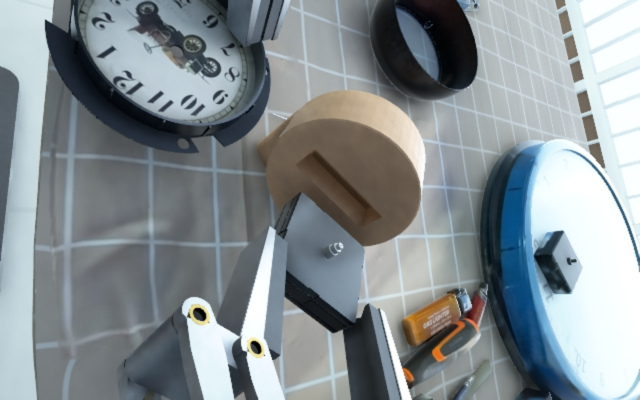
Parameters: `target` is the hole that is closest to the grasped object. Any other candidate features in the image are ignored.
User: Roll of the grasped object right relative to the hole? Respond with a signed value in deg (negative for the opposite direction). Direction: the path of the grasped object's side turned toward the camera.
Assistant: 0
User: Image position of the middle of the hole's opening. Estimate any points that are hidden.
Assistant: [339, 191]
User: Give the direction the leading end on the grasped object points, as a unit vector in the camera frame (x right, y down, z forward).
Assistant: [0.19, -0.60, 0.78]
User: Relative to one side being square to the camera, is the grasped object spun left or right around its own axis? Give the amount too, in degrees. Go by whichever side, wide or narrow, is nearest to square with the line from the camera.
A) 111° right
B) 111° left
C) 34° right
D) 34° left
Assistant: C
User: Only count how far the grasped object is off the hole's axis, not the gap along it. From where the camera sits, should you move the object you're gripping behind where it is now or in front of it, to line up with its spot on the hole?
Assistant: In front
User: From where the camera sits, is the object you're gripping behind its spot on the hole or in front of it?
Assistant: Behind
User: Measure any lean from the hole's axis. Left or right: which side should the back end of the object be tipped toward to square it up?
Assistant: Left
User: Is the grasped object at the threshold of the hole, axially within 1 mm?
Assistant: No
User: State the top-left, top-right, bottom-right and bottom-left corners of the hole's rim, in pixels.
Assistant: [295, 164], [315, 149], [382, 216], [360, 228]
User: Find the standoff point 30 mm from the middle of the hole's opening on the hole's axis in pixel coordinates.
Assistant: [326, 224]
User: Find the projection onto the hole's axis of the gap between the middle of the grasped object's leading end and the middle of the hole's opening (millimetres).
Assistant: 14 mm
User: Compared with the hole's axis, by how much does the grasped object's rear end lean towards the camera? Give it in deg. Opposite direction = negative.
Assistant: +4
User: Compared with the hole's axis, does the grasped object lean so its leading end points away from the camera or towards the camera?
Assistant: Away
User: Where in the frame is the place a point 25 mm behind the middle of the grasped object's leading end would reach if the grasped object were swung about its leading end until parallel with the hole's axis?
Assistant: [314, 256]
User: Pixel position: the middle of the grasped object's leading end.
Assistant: [326, 225]
